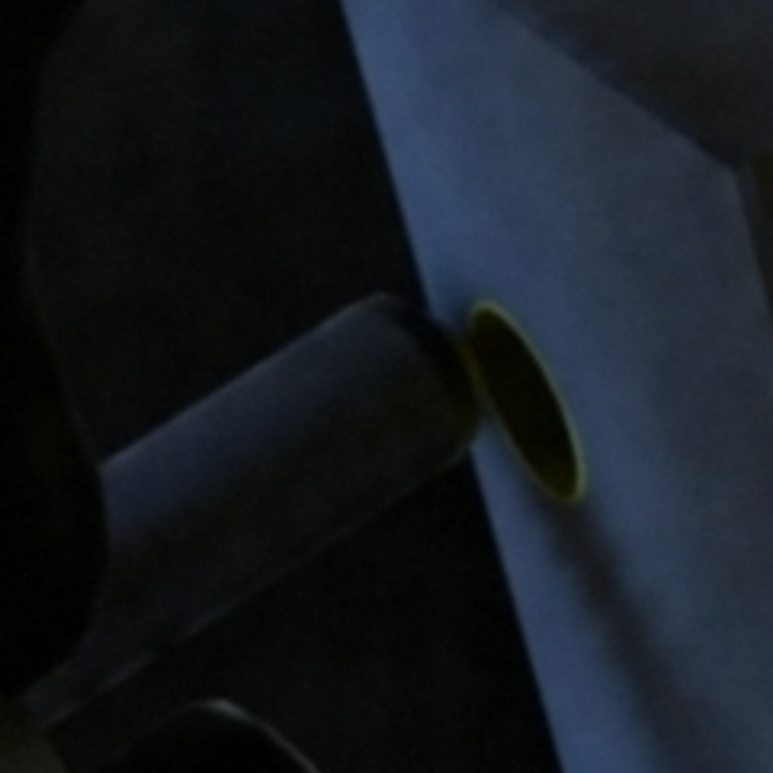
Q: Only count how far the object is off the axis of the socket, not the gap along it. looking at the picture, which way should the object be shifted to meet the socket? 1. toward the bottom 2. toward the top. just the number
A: 1
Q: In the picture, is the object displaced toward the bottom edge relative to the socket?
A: No
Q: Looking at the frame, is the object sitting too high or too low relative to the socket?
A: Too high
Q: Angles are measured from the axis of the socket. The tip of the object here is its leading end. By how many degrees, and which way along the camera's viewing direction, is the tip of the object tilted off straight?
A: 10° away from the camera
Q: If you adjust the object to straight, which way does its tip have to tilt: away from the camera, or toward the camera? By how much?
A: Toward the camera, 10 degrees
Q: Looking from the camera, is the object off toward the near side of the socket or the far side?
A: Far side
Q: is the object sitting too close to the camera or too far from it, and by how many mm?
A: too far from the camera, 2.5 mm
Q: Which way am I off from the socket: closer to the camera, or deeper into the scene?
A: Deeper into the scene.
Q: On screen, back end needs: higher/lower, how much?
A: Higher, 7°
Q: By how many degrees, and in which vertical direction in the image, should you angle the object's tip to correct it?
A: 7° down
